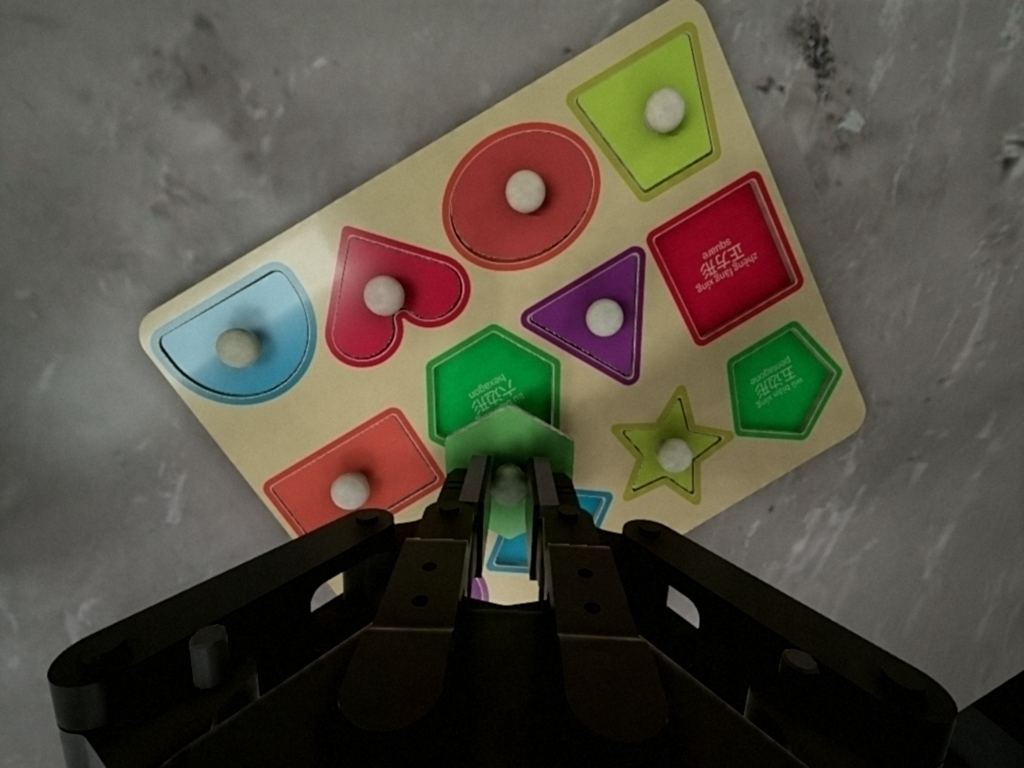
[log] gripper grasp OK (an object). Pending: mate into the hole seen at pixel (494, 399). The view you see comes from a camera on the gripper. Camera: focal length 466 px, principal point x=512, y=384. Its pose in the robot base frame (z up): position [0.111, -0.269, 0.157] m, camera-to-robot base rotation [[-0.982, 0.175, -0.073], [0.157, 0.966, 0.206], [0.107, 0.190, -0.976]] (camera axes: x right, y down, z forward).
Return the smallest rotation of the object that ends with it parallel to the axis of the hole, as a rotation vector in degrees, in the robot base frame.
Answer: [3, -7, 0]

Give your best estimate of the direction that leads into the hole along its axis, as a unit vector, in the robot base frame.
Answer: [0.00, 0.00, -1.00]

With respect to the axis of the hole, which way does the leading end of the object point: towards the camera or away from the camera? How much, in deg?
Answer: 2 deg towards

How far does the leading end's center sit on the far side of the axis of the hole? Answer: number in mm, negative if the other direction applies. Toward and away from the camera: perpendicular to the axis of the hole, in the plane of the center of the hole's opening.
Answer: 21.8

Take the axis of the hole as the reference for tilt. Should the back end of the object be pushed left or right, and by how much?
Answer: Right, 7°

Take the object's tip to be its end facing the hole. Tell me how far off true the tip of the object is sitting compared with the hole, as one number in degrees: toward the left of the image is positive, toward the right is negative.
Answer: -7°
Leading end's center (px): x=509, y=471
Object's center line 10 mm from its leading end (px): x=509, y=484
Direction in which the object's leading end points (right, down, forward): [0.01, -0.26, 0.97]
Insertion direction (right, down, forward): [-0.11, -0.19, 0.98]
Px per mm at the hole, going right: 2.6
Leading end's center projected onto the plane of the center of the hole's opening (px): x=504, y=453
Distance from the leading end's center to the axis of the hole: 21.9 mm
